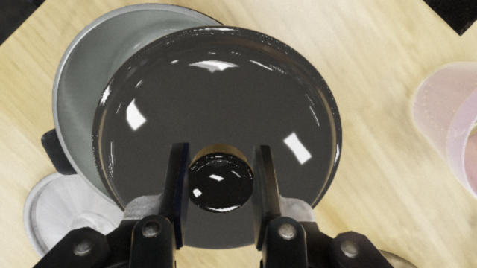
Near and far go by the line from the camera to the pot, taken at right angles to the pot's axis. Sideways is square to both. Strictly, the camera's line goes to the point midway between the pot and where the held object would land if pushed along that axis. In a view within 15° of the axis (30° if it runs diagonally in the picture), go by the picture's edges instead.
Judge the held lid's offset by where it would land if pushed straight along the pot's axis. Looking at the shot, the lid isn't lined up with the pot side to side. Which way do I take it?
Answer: Left
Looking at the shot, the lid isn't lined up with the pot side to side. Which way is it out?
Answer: Right
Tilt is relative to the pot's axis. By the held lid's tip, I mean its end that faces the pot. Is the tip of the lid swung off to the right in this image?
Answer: No.
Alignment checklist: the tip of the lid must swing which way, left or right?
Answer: right
